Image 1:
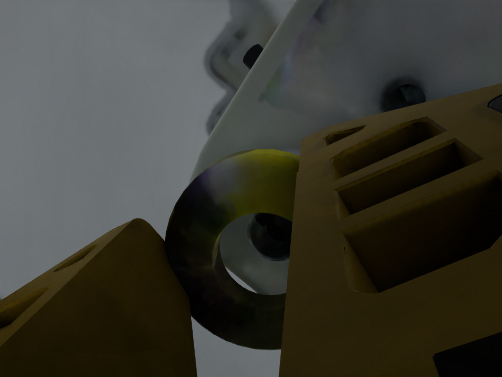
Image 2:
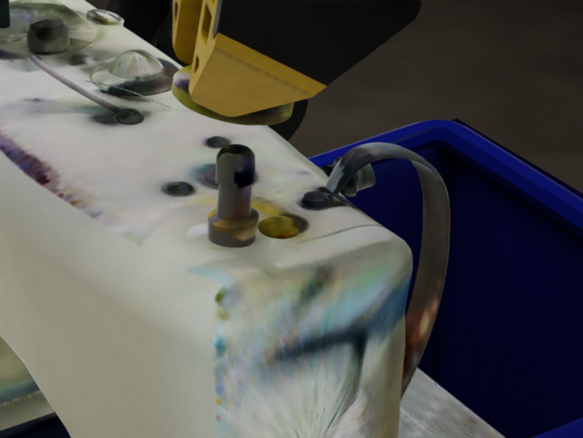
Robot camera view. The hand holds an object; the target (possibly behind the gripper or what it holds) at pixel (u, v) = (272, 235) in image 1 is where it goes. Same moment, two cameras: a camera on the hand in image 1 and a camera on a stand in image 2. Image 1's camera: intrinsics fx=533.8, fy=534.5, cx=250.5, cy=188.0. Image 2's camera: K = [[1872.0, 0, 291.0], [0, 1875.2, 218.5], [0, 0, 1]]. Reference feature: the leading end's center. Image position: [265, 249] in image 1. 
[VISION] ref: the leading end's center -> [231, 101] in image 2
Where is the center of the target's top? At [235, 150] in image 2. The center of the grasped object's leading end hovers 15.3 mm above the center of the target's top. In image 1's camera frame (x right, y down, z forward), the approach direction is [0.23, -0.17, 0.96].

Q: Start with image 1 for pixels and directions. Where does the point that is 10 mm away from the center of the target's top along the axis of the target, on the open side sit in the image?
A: [262, 249]
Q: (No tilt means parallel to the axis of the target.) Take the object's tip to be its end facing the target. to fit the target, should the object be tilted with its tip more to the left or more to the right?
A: right
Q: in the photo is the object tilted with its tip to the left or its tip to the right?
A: left
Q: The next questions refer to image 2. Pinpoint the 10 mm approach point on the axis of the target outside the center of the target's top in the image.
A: [235, 120]
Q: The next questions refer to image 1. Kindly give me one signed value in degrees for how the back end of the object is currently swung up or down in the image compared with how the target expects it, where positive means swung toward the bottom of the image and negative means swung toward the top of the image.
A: +9°
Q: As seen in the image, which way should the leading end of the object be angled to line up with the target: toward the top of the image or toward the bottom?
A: bottom
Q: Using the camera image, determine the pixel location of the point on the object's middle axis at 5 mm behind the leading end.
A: [262, 261]
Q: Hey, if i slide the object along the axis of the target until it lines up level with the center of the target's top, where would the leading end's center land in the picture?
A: [280, 228]
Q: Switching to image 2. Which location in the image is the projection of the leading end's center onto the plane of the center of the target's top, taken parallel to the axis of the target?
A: [231, 147]
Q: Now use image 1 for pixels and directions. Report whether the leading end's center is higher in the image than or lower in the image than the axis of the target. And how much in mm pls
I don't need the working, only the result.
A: Higher, 1.6 mm
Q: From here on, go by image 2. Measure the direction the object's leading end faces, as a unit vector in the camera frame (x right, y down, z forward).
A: [-0.19, 0.88, 0.43]
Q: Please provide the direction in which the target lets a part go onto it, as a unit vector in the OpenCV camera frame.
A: [-0.02, 0.88, 0.47]
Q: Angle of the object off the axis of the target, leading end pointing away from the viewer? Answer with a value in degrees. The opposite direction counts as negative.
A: -2
